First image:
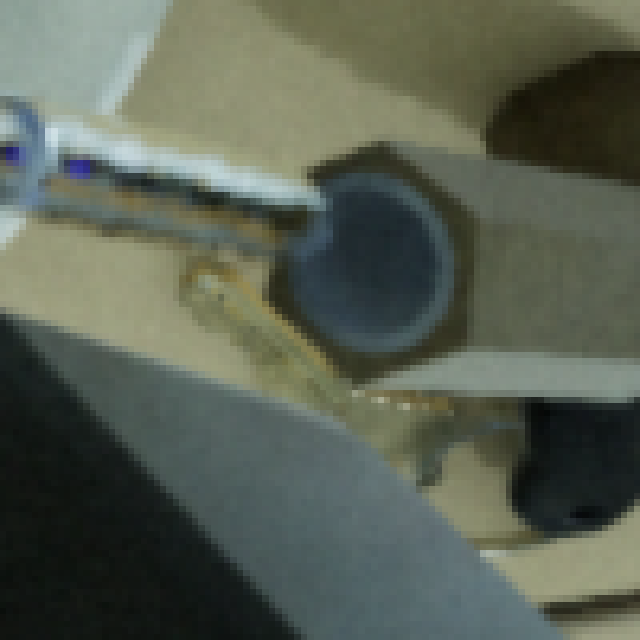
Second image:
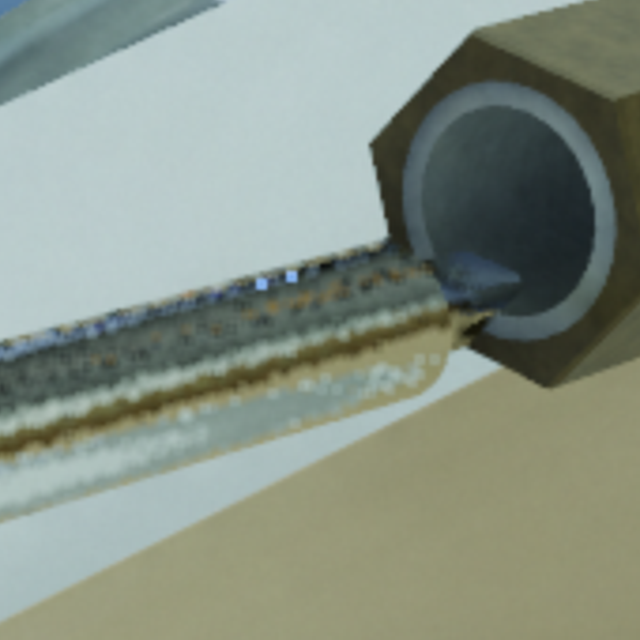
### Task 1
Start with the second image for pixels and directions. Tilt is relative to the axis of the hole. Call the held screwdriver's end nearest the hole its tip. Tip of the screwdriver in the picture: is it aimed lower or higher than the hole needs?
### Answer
lower
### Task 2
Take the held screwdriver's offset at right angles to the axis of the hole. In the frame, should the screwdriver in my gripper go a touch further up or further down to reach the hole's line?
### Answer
up
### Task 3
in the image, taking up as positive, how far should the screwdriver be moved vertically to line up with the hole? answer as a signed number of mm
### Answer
+4 mm
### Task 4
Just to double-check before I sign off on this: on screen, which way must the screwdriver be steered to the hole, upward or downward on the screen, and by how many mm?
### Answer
Upward, 4 mm
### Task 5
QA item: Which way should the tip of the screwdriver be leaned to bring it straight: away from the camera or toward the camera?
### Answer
The tip should be leaned 3° away from the camera.
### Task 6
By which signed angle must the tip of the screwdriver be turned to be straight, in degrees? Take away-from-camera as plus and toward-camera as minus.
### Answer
+3°
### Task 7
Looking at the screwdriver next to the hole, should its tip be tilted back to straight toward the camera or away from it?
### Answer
Its tip should be tilted back away from the camera.
